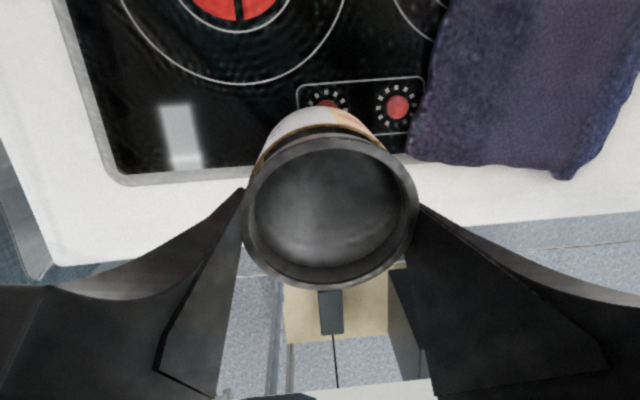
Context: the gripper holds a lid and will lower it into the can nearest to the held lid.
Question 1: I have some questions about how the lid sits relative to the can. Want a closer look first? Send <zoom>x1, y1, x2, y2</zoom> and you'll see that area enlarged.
<zoom>180, 80, 450, 350</zoom>
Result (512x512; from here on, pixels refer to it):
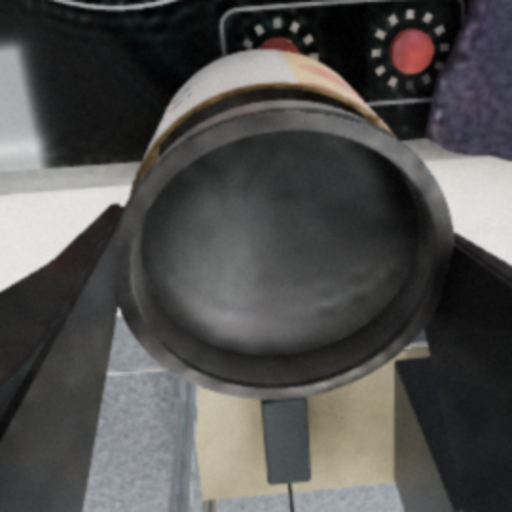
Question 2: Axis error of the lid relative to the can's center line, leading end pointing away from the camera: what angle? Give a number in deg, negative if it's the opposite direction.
-7
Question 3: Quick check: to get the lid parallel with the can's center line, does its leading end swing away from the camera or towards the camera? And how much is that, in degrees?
7° away
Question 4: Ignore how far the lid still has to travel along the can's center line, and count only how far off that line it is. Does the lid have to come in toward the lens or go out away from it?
out
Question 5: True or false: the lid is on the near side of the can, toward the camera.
True
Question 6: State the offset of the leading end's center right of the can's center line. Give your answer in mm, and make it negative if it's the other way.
0.2
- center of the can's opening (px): [276, 230]
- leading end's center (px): [279, 240]
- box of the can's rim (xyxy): [132, 88, 417, 351]
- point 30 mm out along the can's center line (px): [288, 297]
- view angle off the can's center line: 24°
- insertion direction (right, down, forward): [-0.06, -0.39, 0.92]
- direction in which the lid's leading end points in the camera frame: [-0.09, -0.50, 0.86]
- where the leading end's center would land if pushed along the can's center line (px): [276, 226]
